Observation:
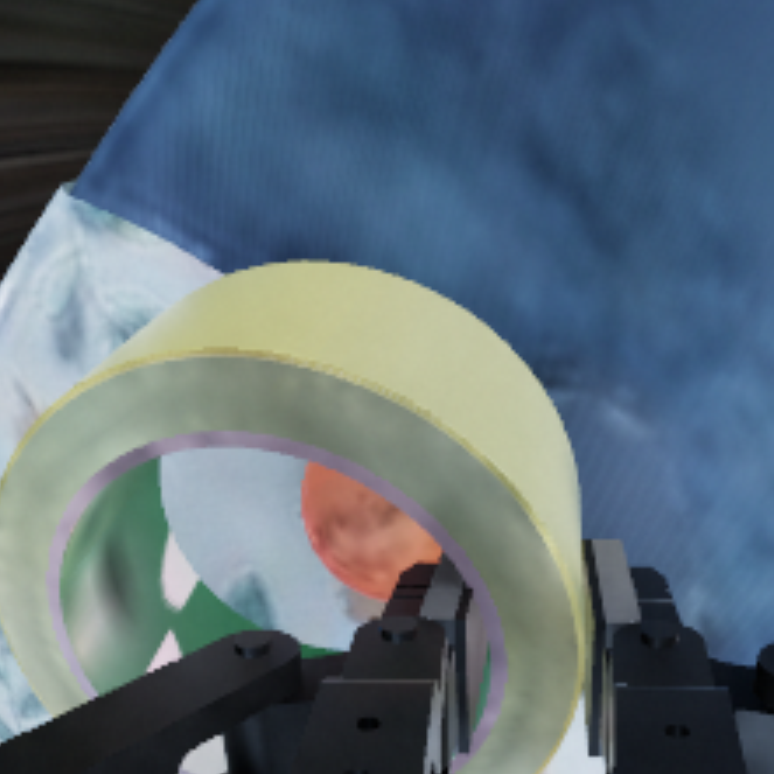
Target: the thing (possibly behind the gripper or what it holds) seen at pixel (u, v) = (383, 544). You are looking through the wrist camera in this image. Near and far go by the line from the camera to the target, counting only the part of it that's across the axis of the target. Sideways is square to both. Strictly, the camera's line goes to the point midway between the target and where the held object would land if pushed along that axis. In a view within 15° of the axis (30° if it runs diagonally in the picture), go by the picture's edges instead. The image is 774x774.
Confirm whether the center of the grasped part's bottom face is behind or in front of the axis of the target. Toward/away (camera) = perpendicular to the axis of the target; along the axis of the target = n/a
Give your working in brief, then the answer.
Leading end at (326, 508), target at (383, 544)
Gap along the axis ≈ 8.0 mm
Pushed straight on, it lands at (335, 493)
Its miss has a component of 23.0 px toward the viewer
Scale that way ≈ 4.14 px/mm
Offset = 23.0 / 4.14 = 5.6 mm
So: in front
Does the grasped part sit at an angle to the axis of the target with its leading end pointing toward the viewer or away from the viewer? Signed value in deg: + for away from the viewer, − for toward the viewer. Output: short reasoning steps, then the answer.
Leading end at (326, 508)
30 mm back along its center line: (289, 592)
If it were straight, that would be at (286, 576)
The difference has a component of 14.0 px away from the viewer
At about 4.73 px/mm, that's 14.0 / 4.73 = 3.0 mm
Its rear end leans asin(3.0 / 30) = 6° that way, so its leading end points toward the viewer
So: -6
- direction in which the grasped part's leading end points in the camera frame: [0.00, -0.48, 0.88]
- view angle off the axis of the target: 28°
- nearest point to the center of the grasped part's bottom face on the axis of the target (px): (376, 560)
